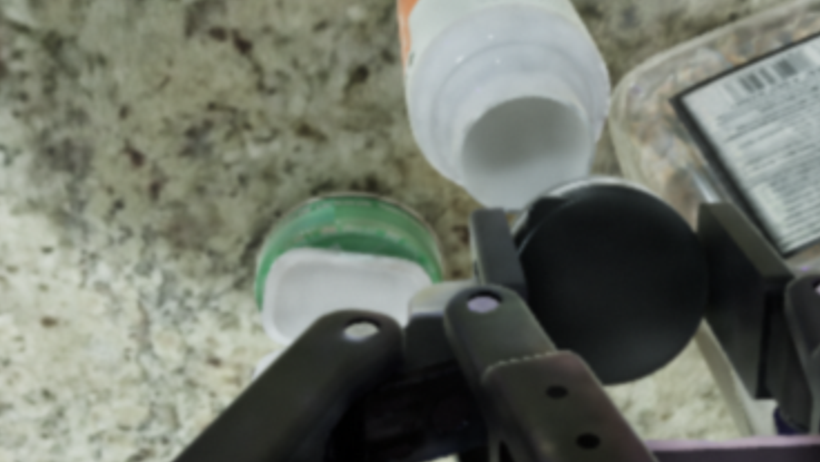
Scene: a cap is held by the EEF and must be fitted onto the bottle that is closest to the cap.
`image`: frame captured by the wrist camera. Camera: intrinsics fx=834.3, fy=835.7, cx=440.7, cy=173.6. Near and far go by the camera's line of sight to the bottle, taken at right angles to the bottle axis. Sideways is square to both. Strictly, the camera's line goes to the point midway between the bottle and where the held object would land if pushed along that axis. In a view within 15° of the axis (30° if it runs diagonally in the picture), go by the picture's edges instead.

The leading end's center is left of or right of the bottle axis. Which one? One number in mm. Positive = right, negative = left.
+5.6
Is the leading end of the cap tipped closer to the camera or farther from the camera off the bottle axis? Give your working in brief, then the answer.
If it were straight, the cap would be seen about 41° from end-on
It's seen about 18° from end-on
Its tail end leans 41 - 18 = 23° closer to the camera, so its leading end points farther from the camera
Answer: farther
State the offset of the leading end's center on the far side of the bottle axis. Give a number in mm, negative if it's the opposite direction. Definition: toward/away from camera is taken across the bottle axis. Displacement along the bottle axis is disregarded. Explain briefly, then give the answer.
Leading end at (594, 269), bottle at (525, 155)
Gap along the axis ≈ 24.1 mm
Pushed straight on, it lands at (569, 204)
Its miss has a component of 60.9 px farther from the camera
Scale that way ≈ 3.63 px/mm
Offset = 60.9 / 3.63 = 16.8 mm
Answer: +16.8
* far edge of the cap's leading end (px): (626, 356)
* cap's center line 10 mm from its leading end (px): (602, 283)
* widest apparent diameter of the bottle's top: 143 px
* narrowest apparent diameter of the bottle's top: 119 px
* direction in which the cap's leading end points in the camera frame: [0.02, -0.16, 0.99]
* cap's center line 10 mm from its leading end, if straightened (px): (606, 301)
